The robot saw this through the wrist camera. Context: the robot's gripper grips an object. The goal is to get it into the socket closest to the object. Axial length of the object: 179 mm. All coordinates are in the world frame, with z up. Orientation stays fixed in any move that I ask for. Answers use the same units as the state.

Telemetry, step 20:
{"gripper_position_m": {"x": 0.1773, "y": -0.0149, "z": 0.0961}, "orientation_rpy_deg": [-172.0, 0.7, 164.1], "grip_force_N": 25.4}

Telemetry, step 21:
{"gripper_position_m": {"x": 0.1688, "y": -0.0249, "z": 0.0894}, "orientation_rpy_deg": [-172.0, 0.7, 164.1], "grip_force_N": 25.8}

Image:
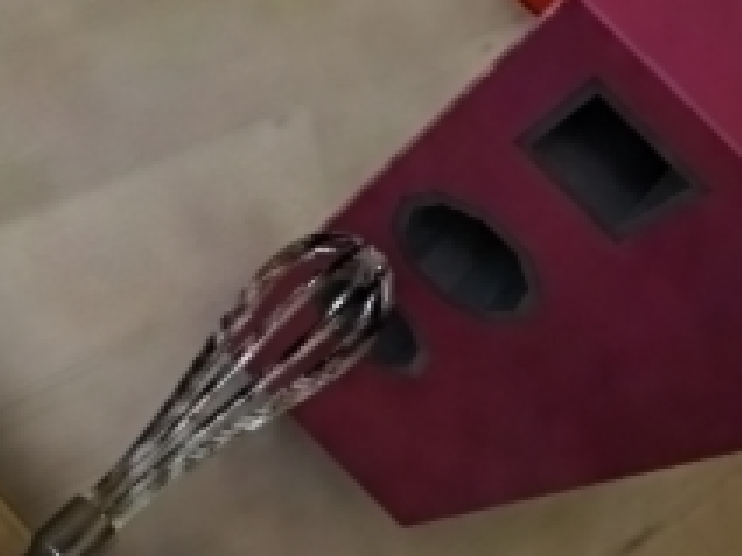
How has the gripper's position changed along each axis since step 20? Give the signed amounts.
{"x": -0.0085, "y": -0.0100, "z": -0.0067}
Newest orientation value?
[-172.0, 0.7, 164.1]
